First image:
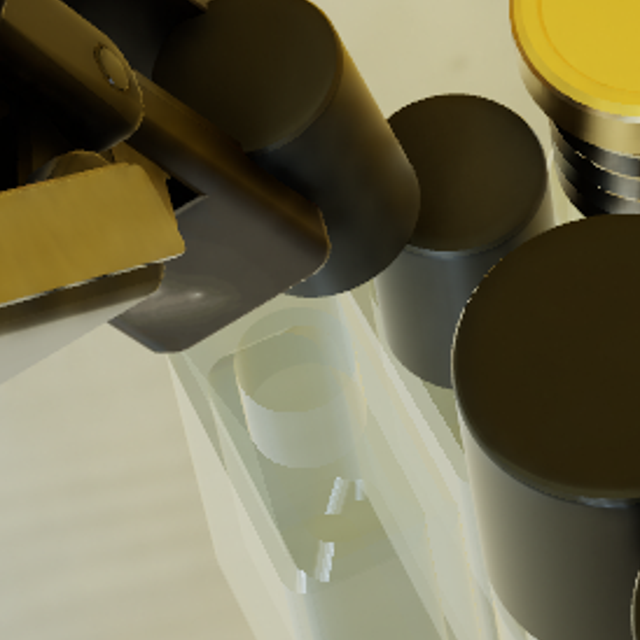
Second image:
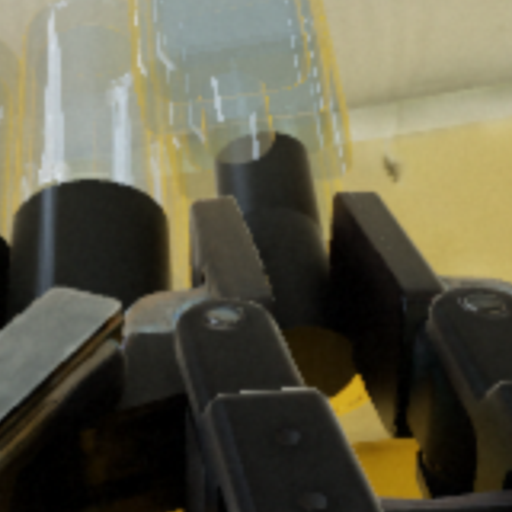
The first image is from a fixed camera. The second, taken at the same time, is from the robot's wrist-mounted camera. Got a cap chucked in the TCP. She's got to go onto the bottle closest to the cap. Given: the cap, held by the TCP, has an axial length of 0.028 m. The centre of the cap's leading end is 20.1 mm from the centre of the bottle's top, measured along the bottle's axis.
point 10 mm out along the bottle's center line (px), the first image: (284, 309)
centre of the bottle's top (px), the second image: (238, 140)
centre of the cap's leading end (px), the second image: (266, 250)
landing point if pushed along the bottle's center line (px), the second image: (254, 163)
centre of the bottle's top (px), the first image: (295, 359)

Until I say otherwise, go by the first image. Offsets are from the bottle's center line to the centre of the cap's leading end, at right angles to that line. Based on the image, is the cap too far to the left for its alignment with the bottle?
No

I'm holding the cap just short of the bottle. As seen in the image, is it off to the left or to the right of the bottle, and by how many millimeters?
To the right, 6.0 mm
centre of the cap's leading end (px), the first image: (326, 213)

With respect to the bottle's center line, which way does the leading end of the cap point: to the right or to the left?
right

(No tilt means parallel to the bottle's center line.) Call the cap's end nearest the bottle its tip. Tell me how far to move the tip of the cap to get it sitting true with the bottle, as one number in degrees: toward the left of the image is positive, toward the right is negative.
11°
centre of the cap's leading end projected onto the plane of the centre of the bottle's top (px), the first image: (347, 316)
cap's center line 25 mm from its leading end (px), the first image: (250, 82)

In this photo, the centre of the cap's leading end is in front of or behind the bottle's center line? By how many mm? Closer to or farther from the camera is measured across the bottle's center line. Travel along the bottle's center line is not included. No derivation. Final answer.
behind, 3.8 mm

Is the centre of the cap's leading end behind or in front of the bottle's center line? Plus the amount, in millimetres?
behind, 3.8 mm
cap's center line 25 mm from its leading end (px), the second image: (294, 358)
